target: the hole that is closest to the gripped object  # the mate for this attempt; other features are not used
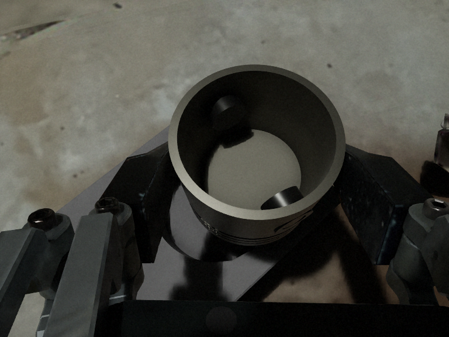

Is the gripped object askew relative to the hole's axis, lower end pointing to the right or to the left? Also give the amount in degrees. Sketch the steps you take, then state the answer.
Lower end at [248, 183]
50 mm back along its center line: [255, 133]
If it were straight, that would be at [253, 145]
The difference has a component of 2.5 px to the right
At about 2.91 px/mm, that's 2.5 / 2.91 = 0.9 mm
Its back end leans asin(0.9 / 50) = 1° that way, so its lower end points to the left
So: left, 1°

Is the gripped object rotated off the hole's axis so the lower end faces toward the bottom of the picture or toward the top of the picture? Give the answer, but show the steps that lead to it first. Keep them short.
Lower end at [248, 183]
50 mm back along its center line: [255, 133]
If it were straight, that would be at [253, 145]
The difference has a component of 12.0 px toward the top of the picture
At about 2.67 px/mm, that's 12.0 / 2.67 = 4.5 mm
Its back end leans asin(4.5 / 50) = 5° that way, so its lower end points toward the bottom of the picture
So: down

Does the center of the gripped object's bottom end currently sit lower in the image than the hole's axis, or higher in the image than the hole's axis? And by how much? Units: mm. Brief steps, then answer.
Lower end at [248, 183], hole at [213, 196]
Gap along the axis ≈ 5.9 mm
Pushed straight in, it lands at [248, 186]
Its miss has a component of 9.4 px toward the top of the picture
Scale that way ≈ 1.89 px/mm
Offset = 9.4 / 1.89 = 5.0 mm
So: higher, 5.0 mm
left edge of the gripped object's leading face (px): [187, 183]
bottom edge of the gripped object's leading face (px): [250, 246]
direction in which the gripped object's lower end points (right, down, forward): [0.02, 0.40, 0.92]
